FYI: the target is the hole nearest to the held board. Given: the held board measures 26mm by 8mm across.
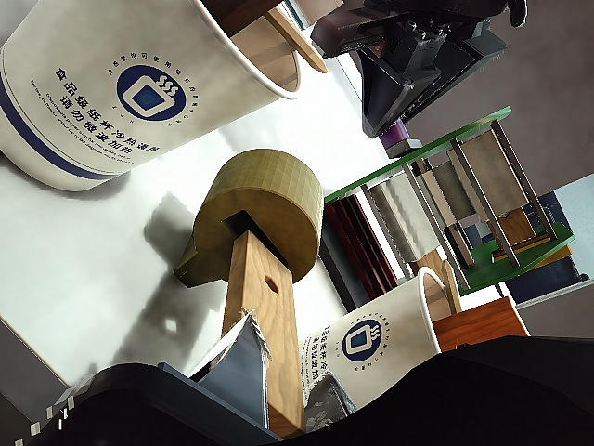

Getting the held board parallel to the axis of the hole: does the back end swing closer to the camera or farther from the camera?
farther
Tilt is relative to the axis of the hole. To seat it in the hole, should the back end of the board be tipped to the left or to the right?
left
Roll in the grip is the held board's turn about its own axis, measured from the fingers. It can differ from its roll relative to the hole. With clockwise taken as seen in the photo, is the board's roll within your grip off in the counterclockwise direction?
No
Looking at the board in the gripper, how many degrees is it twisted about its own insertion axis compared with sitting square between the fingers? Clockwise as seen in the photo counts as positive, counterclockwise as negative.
7°
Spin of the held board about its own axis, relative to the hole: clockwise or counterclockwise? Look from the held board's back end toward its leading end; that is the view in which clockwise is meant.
counterclockwise
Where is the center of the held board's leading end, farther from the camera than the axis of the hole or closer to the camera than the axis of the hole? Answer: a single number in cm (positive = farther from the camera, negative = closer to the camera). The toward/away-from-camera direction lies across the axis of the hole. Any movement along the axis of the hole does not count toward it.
0.44
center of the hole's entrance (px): (255, 243)
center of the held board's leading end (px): (263, 257)
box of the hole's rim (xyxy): [219, 208, 289, 275]
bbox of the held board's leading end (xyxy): [233, 228, 292, 284]
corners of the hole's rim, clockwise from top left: (219, 222), (244, 208), (289, 264), (265, 275)
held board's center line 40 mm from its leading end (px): (262, 317)
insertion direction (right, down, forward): [0.10, -0.55, 0.83]
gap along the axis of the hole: 0.15 cm
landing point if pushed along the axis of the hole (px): (263, 255)
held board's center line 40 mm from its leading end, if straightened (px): (244, 333)
